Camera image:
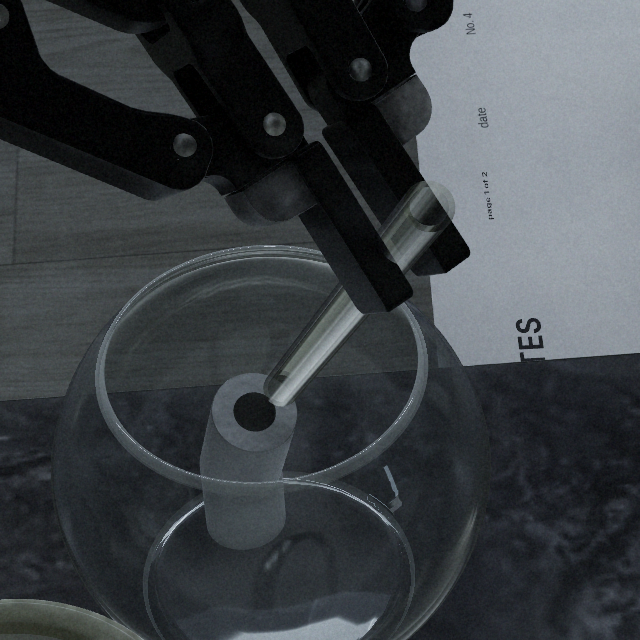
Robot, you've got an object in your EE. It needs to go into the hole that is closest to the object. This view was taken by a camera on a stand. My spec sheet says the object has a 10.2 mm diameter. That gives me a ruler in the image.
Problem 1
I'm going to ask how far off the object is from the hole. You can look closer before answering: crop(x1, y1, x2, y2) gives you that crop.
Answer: crop(200, 280, 380, 460)
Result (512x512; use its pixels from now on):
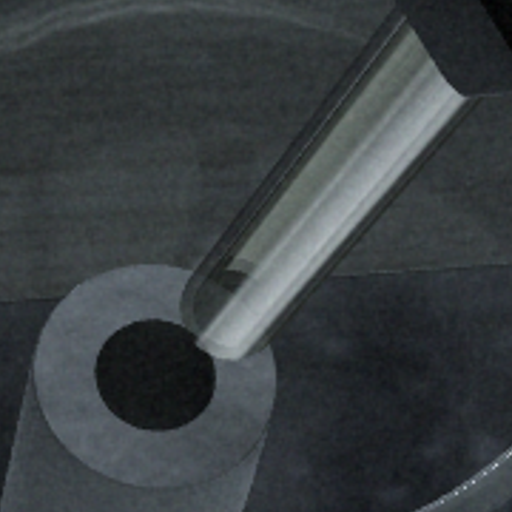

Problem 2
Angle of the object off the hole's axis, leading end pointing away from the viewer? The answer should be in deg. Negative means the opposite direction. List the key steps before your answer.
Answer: If it were straight, the object would be seen about 25° from end-on
It's seen about 12° from end-on
Its rear end leans 25 - 12 = 13° toward the viewer, so its leading end points away from the viewer
Answer: 13

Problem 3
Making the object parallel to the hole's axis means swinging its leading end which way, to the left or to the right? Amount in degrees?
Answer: 5° right

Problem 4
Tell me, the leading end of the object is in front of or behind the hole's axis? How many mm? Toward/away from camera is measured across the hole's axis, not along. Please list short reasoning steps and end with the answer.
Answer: Leading end at [231, 308], hole at [155, 375]
Gap along the axis ≈ 8.9 mm
Pushed straight in, it lands at [221, 344]
Its miss has a component of 46.6 px away from the viewer
Scale that way ≈ 9.16 px/mm
Offset = 46.6 / 9.16 = 5.1 mm
Answer: 5.1 mm behind
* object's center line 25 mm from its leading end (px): [267, 264]
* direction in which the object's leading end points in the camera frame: [-0.15, 0.20, 0.97]
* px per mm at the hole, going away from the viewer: 9.2
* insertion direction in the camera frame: [-0.13, 0.43, 0.89]
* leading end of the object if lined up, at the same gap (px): [164, 339]
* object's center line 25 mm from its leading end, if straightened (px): [261, 202]
